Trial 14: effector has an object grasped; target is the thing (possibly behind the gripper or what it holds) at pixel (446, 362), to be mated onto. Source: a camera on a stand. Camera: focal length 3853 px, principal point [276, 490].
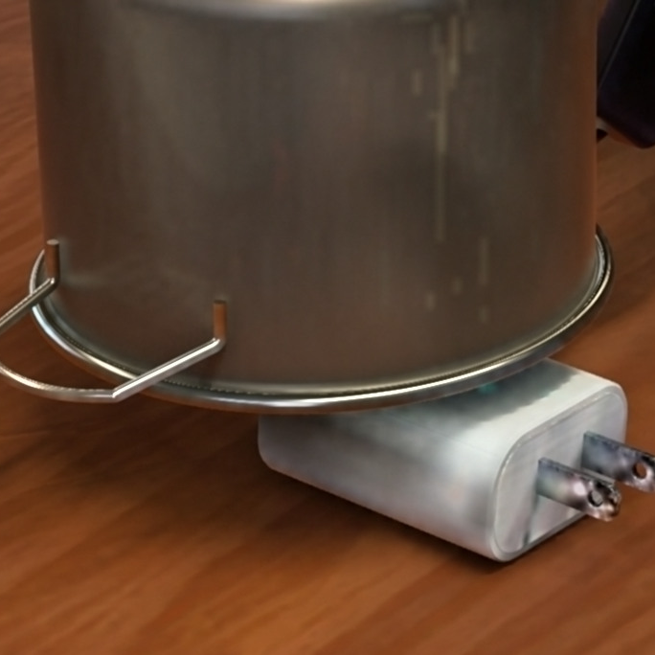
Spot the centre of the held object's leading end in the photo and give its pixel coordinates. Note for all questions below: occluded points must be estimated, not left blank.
[321, 281]
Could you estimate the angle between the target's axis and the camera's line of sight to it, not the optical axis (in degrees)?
64 degrees
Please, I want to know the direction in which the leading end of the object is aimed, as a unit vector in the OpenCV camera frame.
[0.04, 0.88, 0.48]
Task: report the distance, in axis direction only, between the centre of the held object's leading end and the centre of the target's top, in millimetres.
6.0 mm
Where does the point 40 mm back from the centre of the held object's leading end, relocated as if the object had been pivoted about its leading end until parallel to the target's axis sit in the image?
[333, 56]
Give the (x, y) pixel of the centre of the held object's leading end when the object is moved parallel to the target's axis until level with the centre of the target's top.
[319, 314]
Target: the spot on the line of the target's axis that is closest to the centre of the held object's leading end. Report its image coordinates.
[448, 329]
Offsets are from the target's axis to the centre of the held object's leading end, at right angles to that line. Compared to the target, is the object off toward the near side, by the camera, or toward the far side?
Toward the far side, 15.2 mm.
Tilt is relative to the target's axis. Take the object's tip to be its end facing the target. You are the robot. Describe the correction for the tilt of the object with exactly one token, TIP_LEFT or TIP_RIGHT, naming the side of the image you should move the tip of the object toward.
TIP_LEFT
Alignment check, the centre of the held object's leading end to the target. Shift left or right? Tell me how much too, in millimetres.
Right, 21.4 mm
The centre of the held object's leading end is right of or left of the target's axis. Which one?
Left
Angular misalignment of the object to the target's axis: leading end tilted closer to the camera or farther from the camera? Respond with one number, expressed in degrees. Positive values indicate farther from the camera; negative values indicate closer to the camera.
1
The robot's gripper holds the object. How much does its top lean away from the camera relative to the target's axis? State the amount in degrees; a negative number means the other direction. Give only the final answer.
-1
